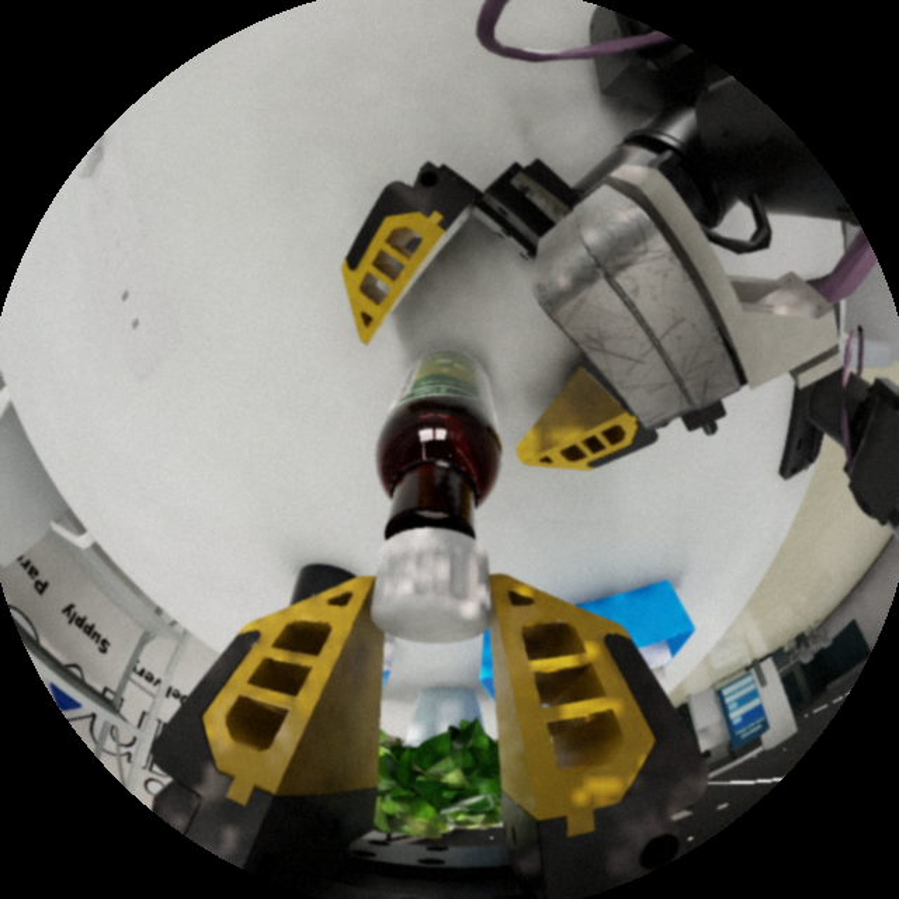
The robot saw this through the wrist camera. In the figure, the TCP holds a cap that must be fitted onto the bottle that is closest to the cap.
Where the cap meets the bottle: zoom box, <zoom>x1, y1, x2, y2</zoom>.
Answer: <zoom>320, 460, 510, 650</zoom>
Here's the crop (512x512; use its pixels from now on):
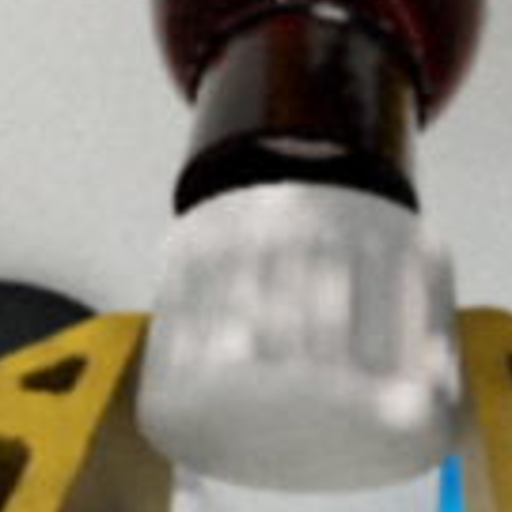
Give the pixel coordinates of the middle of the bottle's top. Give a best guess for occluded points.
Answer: (295, 216)
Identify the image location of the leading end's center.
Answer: (307, 271)
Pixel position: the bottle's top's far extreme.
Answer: (289, 289)
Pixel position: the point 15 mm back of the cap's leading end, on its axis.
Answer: (299, 403)
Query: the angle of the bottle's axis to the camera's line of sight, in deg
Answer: 49
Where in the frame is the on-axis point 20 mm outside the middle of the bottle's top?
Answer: (278, 380)
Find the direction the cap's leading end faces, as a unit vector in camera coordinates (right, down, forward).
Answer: [0.02, -0.61, 0.79]
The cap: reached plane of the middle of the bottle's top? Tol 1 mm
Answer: No
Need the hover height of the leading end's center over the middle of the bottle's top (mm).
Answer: 4.8
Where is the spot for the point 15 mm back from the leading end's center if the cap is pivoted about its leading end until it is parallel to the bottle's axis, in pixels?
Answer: (297, 396)
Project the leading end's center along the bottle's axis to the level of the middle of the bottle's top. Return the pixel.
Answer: (310, 235)
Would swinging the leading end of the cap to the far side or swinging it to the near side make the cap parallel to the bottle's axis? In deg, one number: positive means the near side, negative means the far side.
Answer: -5
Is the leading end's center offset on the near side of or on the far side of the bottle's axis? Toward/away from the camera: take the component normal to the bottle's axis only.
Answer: Far side
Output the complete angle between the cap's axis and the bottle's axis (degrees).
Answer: 5
